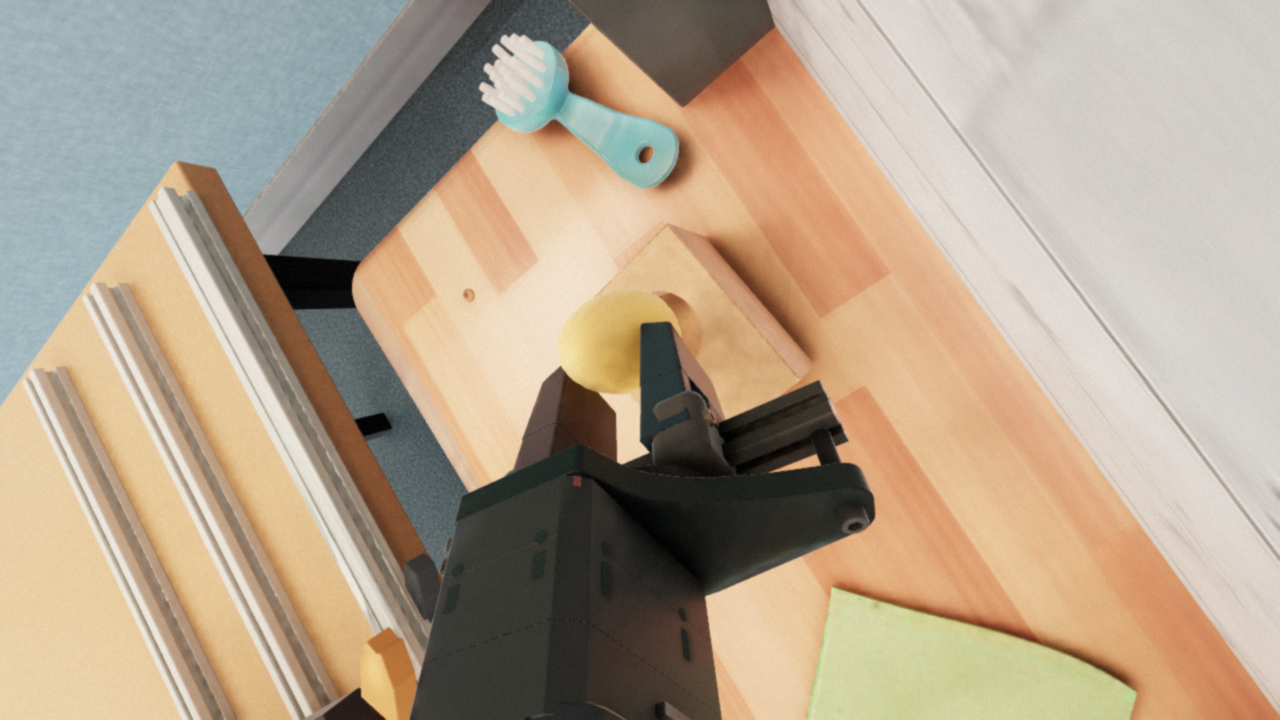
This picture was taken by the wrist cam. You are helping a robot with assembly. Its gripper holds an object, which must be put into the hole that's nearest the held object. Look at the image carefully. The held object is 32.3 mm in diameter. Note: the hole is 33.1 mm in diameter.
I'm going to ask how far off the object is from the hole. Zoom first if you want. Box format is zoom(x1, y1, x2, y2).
zoom(560, 250, 790, 480)
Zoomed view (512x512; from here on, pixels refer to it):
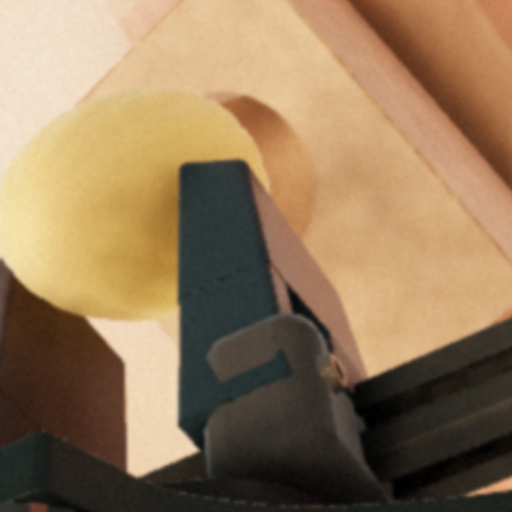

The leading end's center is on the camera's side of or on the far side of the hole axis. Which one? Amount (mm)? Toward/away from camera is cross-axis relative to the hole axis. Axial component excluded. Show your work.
Leading end at (160, 200), hole at (217, 191)
Gap along the axis ≈ 32.0 mm
Pushed straight in, it lands at (234, 187)
Its miss has a component of 17.1 px towards the camera
Scale that way ≈ 5.65 px/mm
Offset = 17.1 / 5.65 = 3.0 mm
So: 3.0 mm to the camera's side

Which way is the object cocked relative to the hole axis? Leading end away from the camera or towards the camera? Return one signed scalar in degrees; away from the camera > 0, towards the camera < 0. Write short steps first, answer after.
Leading end at (160, 200)
30 mm back along its center line: (78, 216)
If it were straight, that would be at (66, 218)
The difference has a component of 12.1 px towards the camera
At about 7.38 px/mm, that's 12.1 / 7.38 = 1.6 mm
Its tail end leans asin(1.6 / 30) = 3° that way, so its leading end points away from the camera
So: 3

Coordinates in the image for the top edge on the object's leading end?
(140, 88)

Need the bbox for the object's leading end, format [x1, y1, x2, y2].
[56, 86, 270, 313]

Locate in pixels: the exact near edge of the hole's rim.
(313, 173)

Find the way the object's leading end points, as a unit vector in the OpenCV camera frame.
[0.32, -0.09, 0.94]

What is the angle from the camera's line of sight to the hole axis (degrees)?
20

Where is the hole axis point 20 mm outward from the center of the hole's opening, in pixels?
(173, 199)
